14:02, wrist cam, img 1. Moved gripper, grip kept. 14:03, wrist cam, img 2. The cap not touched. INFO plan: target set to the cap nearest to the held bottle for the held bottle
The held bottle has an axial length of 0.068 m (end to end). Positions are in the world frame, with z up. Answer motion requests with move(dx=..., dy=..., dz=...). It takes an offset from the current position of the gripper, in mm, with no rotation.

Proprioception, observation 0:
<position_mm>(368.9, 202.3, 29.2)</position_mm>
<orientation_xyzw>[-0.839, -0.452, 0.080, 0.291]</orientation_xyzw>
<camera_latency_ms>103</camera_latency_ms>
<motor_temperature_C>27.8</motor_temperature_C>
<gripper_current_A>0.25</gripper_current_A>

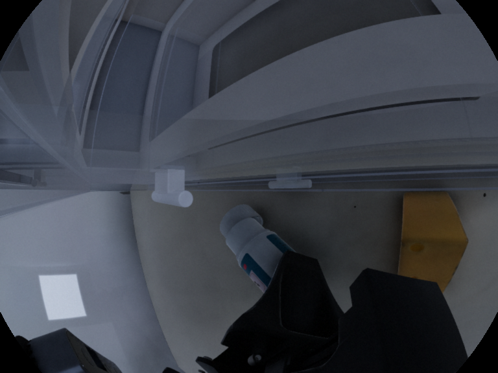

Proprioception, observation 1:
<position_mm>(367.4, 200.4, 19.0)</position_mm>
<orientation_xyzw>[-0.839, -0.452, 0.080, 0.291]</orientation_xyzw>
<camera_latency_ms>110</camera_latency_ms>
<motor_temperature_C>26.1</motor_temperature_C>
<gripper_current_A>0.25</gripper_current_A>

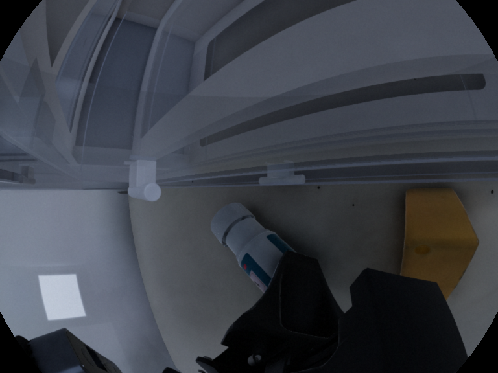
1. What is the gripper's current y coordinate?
200.4 mm
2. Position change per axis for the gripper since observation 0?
(-1.5, -1.9, -10.2)
